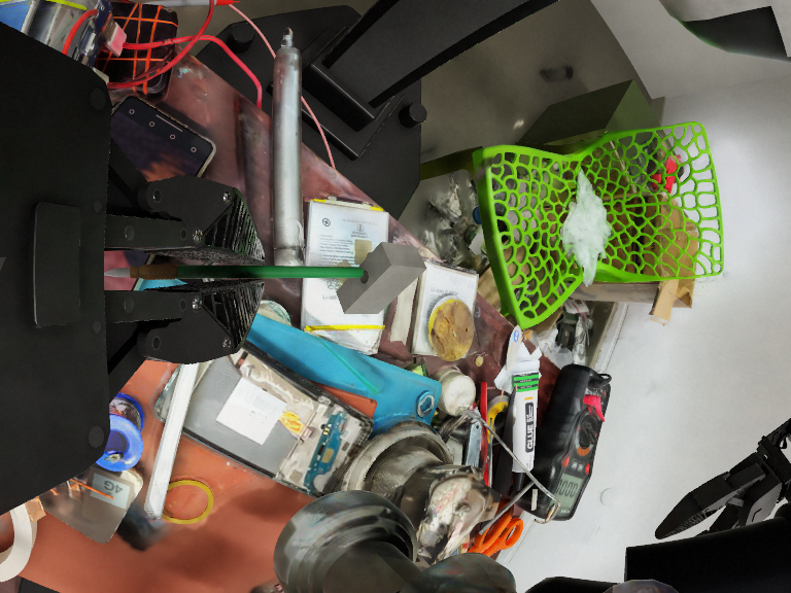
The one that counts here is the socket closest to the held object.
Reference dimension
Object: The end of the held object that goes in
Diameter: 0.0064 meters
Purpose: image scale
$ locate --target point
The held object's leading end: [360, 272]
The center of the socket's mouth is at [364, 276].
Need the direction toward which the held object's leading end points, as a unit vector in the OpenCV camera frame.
[0.71, -0.03, 0.70]
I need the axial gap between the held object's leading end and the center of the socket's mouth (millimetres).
4.4
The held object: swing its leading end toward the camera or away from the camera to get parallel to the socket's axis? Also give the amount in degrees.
0°
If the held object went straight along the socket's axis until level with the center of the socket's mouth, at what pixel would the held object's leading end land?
[366, 272]
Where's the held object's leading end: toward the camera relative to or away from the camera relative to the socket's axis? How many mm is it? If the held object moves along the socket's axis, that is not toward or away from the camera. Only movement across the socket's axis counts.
1.5 mm toward
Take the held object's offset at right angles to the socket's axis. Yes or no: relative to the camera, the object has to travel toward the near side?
No
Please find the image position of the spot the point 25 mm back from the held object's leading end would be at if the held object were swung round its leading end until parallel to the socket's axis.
[325, 269]
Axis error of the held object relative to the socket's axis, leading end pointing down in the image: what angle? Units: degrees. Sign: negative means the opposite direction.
-3
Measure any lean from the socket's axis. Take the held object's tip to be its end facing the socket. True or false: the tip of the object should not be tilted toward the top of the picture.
True
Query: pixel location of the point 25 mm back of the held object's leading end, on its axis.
[325, 272]
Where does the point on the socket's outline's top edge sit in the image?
[364, 270]
